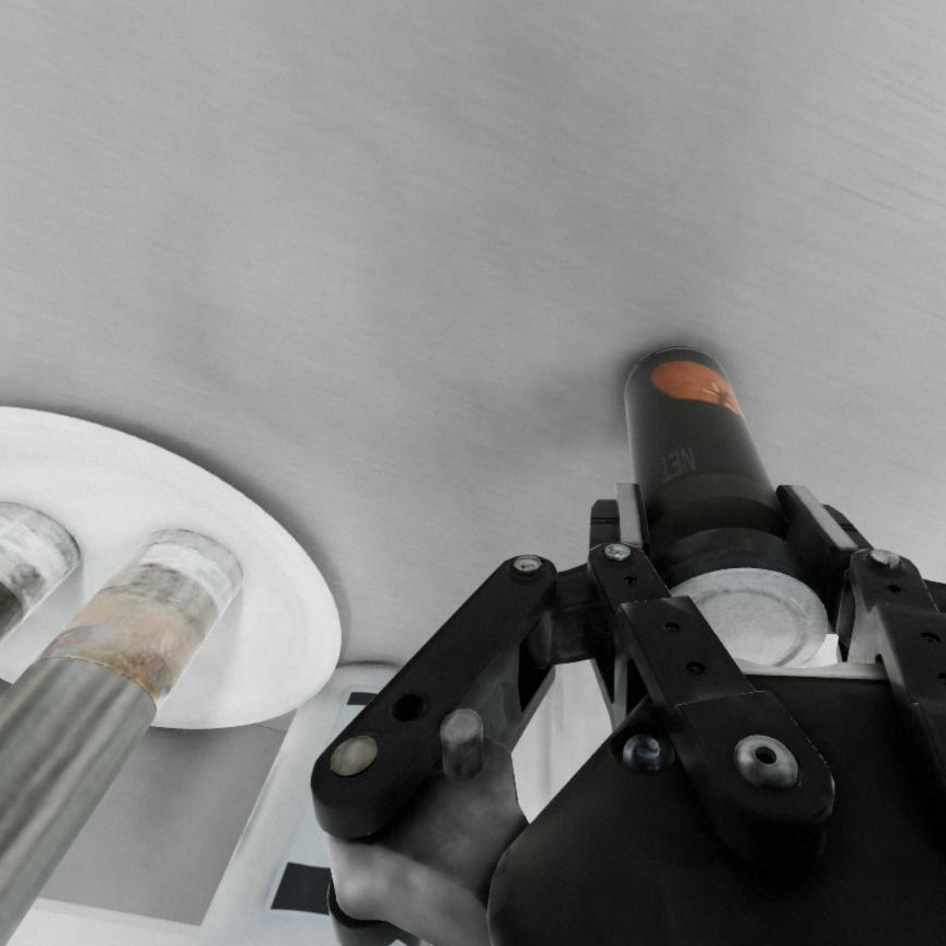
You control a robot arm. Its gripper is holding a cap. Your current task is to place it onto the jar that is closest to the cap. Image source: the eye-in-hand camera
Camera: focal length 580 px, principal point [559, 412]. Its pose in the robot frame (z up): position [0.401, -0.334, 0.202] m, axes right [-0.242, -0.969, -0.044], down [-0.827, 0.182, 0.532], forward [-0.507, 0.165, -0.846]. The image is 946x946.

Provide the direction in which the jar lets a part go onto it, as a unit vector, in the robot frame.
[0.00, 0.00, -1.00]
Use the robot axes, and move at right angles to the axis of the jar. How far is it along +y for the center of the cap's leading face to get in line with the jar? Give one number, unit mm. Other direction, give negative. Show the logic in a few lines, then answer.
Move right ≈ 0.6 mm, along [0.07, -1.00, 0.00]
Move farther from the camera ≈ 3.4 mm, along [-1.00, -0.07, 0.00]
y: 0.6 × -1.0 + 3.4 × -0.07 = -0.8 mm
So: -0.8
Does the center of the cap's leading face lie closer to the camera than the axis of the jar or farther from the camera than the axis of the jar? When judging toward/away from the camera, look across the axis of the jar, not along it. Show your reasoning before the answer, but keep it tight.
Leading end at [723, 590], jar at [716, 554]
Gap along the axis ≈ 14.8 mm
Pushed straight on, it lands at [712, 545]
Its miss has a component of 9.2 px closer to the camera
Scale that way ≈ 2.7 px/mm
Offset = 9.2 / 2.7 = 3.4 mm
So: Closer
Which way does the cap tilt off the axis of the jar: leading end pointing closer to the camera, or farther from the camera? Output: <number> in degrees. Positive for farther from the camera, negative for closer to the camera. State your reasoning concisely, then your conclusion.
If it were straight, the cap would be seen about 50° from end-on
It's seen about 50° from end-on
Its back end leans 50 - 50 = 0°
So: 0
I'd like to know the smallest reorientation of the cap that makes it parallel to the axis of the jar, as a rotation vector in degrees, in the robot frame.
[0, -1, 0]
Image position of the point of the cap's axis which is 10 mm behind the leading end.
[731, 624]
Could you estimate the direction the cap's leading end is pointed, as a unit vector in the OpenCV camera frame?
[0.04, -0.52, 0.85]
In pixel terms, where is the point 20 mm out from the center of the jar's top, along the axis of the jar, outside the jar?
[732, 616]
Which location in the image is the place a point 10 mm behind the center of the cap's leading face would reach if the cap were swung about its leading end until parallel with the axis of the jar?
[731, 624]
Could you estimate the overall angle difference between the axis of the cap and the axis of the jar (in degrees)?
1
